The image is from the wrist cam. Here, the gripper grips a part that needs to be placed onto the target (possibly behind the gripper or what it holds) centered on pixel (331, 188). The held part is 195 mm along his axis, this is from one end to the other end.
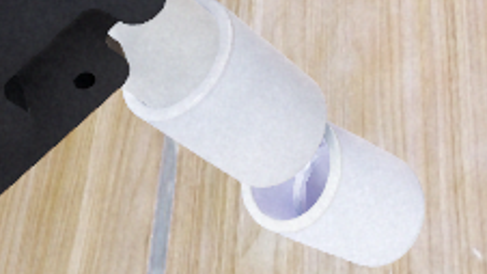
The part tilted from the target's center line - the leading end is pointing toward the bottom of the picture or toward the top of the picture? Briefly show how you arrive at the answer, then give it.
Leading end at [273, 127]
50 mm back along its center line: [156, 42]
If it were straight, that would be at [142, 63]
The difference has a component of 25.1 px toward the top of the picture
At about 4.25 px/mm, that's 25.1 / 4.25 = 5.9 mm
Its rear end leans asin(5.9 / 50) = 7° that way, so its leading end points toward the bottom of the picture
=> Down

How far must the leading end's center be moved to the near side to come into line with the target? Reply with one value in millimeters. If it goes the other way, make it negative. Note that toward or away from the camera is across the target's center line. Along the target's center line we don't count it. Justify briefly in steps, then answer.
Leading end at [273, 127], target at [331, 188]
Gap along the axis ≈ 29.9 mm
Pushed straight on, it lands at [338, 159]
Its miss has a component of 4.9 px to the far side
Scale that way ≈ 2.86 px/mm
Offset = 4.9 / 2.86 = 1.7 mm
=> 1.7

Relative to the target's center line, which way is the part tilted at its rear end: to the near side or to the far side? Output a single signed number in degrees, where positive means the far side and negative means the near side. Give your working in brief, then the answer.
If it were straight, the part would be seen about 43° from end-on
It's seen about 42° from end-on
Its rear end leans 43 - 42 = 1° to the near side, so its leading end points to the far side
=> -1

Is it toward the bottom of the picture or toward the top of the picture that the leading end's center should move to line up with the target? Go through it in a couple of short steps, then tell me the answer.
Leading end at [273, 127], target at [331, 188]
Gap along the axis ≈ 29.9 mm
Pushed straight on, it lands at [338, 159]
Its miss has a component of 29.6 px toward the top of the picture
Scale that way ≈ 3.51 px/mm
Offset = 29.6 / 3.51 = 8.4 mm
=> Down
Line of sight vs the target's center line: 38°
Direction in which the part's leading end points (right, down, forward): [0.64, 0.52, 0.57]
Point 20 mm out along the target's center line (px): [288, 169]
